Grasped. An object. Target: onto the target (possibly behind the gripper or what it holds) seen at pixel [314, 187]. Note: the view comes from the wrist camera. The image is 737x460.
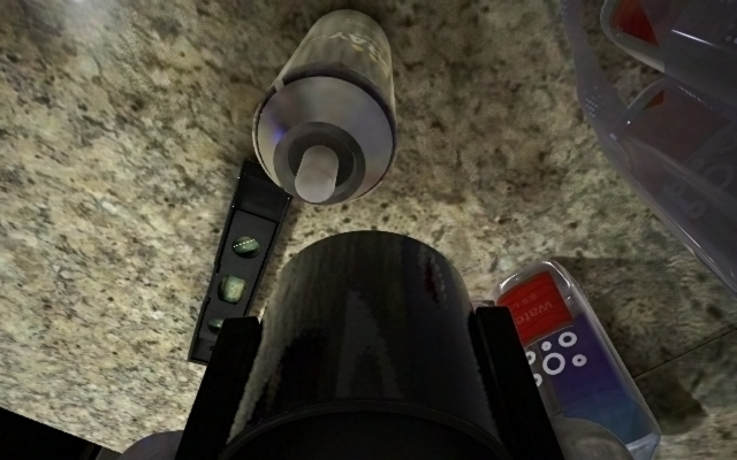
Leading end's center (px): (369, 317)
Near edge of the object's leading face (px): (383, 230)
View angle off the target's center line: 30°
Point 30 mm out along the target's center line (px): (300, 248)
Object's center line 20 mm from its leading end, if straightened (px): (368, 384)
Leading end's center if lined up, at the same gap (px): (297, 258)
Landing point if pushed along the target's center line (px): (370, 240)
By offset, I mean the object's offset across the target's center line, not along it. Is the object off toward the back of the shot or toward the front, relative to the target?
Toward the back
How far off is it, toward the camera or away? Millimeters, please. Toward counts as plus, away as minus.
-17.2 mm
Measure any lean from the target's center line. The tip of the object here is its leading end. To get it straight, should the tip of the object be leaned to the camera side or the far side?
Lean it 6° to the camera side.
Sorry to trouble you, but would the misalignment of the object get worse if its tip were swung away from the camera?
Yes
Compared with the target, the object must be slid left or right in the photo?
Left
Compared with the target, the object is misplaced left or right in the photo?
Right
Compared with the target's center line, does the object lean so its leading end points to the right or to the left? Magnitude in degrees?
Right, 1°
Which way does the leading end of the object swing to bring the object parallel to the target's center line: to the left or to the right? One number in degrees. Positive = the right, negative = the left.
-1
